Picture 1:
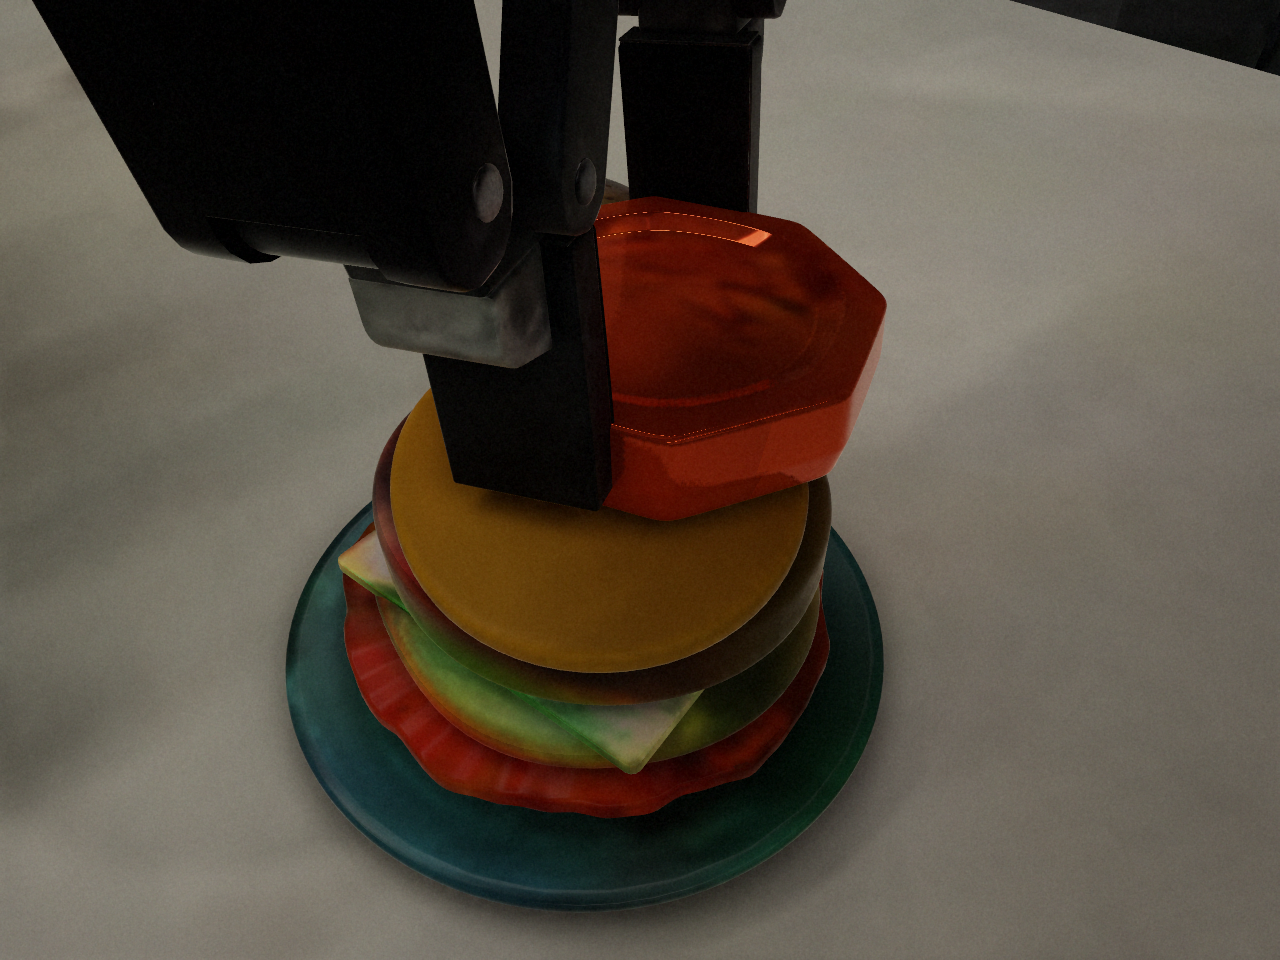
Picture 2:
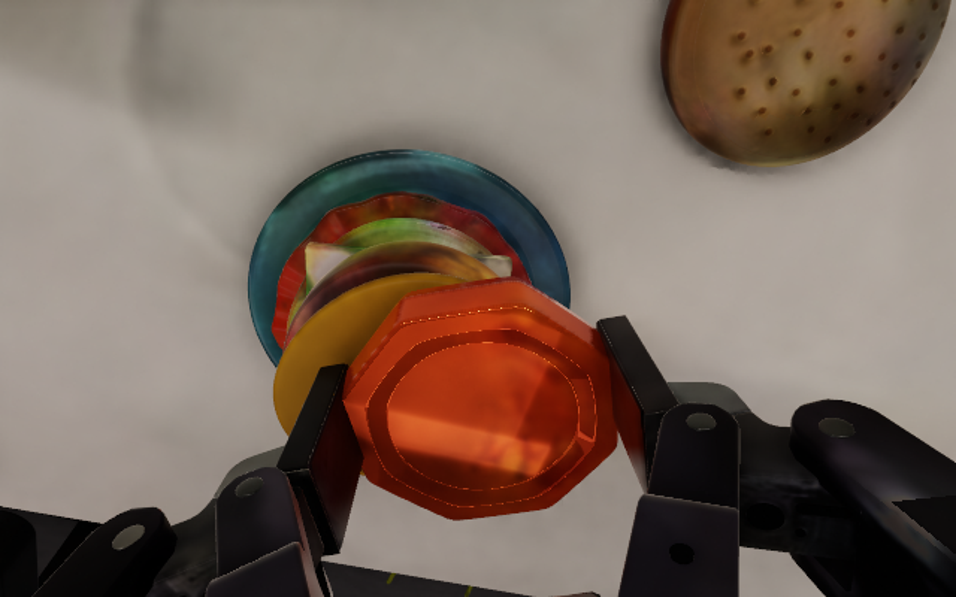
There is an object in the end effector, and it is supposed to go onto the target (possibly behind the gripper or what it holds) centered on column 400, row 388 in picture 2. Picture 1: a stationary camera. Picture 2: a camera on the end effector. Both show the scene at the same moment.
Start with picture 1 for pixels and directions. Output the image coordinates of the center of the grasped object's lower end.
[660, 378]
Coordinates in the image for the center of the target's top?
[592, 455]
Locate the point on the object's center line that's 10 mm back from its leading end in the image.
[662, 324]
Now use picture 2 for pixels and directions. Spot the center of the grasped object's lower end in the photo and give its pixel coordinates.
[481, 386]
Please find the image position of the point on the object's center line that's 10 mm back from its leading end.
[482, 412]
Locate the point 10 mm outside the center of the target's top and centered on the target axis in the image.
[396, 415]
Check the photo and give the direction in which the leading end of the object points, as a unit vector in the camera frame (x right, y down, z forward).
[-0.03, -0.48, 0.88]
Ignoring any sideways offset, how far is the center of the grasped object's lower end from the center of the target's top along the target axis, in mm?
0.6 mm
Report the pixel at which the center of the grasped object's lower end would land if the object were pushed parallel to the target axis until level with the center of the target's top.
[481, 385]
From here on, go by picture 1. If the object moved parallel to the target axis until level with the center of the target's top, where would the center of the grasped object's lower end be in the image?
[660, 381]
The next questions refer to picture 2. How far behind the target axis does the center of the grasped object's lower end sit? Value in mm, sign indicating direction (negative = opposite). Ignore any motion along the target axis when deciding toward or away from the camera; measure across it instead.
-2.1
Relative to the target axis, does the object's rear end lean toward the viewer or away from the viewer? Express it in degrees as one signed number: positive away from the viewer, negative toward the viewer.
0
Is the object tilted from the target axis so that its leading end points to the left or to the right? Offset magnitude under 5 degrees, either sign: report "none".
none
